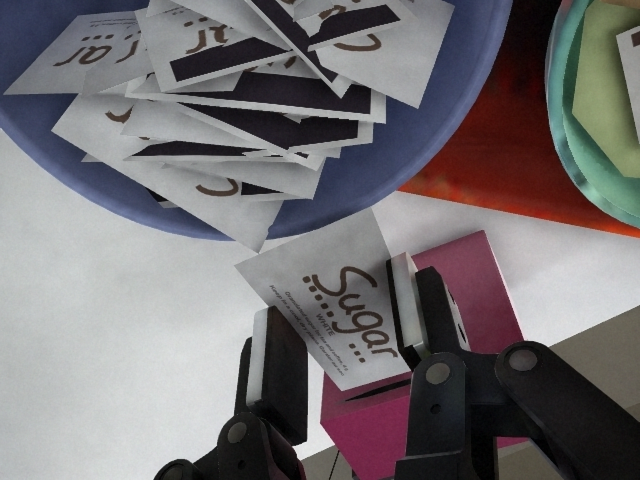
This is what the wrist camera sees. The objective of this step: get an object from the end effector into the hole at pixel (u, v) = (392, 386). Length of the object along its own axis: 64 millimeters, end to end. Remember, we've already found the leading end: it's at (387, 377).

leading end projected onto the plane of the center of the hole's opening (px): (399, 398)
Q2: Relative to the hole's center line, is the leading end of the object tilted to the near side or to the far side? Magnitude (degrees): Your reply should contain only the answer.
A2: far side, 5.4°
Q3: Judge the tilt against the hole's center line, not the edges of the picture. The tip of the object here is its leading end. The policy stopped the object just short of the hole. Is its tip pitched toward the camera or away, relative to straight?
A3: Its tip is pitched away from the camera.
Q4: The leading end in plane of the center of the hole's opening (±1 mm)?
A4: no
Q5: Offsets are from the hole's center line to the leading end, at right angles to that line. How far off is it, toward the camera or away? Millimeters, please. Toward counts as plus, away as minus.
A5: +6.8 mm
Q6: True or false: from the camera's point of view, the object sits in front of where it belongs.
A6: True
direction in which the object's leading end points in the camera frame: [0.44, 0.73, 0.53]
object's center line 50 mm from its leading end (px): (322, 272)
